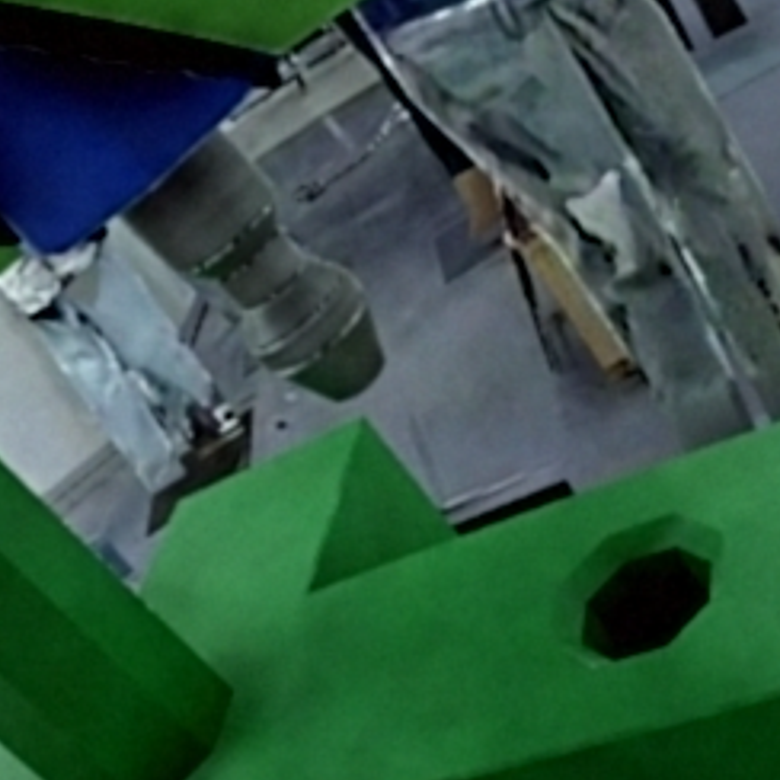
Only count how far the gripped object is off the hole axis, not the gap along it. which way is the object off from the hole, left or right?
left
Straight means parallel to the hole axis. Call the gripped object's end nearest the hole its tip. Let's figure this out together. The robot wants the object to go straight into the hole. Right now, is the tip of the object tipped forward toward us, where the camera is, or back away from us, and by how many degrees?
Forward toward us, 2 degrees.
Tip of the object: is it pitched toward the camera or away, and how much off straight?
Toward, 2°
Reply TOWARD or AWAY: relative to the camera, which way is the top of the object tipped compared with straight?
AWAY
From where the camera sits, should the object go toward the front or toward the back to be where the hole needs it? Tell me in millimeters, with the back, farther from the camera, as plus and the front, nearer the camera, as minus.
-2.4 mm
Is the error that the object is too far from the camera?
Yes
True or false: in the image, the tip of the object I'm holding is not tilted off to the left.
True
